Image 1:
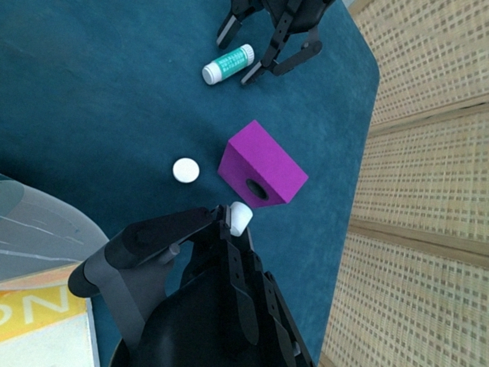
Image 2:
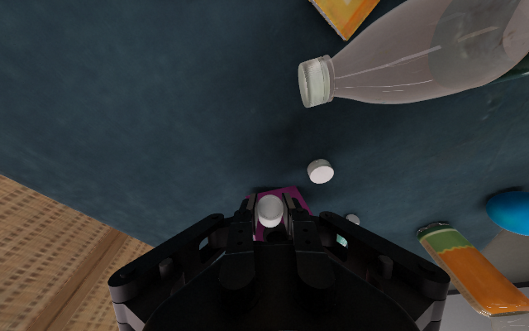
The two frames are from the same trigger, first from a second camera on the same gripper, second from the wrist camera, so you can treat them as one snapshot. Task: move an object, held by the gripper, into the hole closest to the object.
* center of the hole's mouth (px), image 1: [256, 189]
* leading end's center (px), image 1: [242, 209]
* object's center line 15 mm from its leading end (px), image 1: [234, 220]
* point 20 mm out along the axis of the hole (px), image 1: [244, 203]
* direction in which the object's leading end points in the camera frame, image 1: [0.50, -0.64, 0.59]
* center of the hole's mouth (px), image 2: [277, 235]
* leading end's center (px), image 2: [269, 215]
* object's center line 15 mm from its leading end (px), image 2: [270, 210]
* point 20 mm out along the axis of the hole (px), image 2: [277, 225]
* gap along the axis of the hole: 23.7 mm
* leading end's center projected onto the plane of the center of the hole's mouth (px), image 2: [269, 227]
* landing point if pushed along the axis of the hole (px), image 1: [256, 194]
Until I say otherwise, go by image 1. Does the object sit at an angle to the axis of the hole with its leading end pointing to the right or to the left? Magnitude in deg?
7° left
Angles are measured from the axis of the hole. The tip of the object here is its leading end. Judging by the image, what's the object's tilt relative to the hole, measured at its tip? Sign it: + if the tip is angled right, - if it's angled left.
-7°
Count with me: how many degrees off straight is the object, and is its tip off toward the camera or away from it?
15 degrees, away from the camera.
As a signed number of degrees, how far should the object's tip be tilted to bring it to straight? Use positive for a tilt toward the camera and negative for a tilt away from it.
+15°
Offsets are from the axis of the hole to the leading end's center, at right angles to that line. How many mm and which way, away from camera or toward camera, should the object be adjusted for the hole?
12.0 mm toward the camera.
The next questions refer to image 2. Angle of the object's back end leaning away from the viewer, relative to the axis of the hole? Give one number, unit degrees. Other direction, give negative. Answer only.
-17
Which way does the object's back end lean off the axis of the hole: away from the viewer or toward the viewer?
toward
